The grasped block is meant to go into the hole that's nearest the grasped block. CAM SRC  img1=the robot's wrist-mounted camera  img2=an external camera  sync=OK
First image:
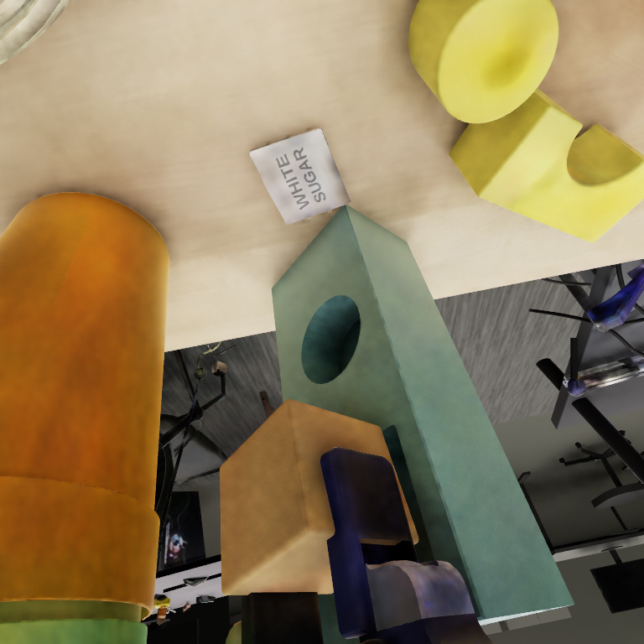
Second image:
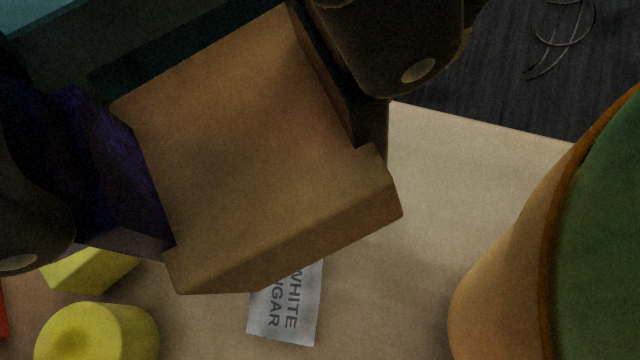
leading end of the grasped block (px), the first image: (357, 507)
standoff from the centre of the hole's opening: 3.0 mm
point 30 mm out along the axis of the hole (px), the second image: (290, 200)
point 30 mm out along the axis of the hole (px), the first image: (284, 504)
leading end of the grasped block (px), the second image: (235, 90)
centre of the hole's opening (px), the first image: (364, 510)
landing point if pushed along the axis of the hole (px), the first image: (364, 507)

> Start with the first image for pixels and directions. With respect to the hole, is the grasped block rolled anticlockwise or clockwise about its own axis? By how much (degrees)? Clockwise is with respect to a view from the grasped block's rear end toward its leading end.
anticlockwise, 7 degrees

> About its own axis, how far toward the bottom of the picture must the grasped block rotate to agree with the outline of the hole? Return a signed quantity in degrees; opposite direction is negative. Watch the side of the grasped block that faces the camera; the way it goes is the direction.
7
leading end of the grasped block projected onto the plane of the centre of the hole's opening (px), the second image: (230, 79)
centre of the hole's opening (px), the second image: (229, 77)

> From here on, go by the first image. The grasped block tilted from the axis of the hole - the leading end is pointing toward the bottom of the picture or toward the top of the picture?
down

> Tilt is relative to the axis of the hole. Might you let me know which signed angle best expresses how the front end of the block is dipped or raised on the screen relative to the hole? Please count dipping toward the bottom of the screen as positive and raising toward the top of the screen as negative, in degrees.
+3°
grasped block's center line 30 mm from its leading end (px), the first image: (276, 495)
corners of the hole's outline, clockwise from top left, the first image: (316, 473), (394, 423), (436, 563), (334, 598)
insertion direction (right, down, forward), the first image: [0.78, 0.31, 0.54]

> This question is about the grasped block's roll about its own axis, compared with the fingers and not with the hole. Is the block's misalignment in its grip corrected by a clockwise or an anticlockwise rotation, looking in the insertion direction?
Clockwise

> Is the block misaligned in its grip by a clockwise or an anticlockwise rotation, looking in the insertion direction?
Anticlockwise

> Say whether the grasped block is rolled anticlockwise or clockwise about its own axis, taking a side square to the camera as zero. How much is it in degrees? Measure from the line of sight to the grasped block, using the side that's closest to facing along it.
anticlockwise, 30 degrees
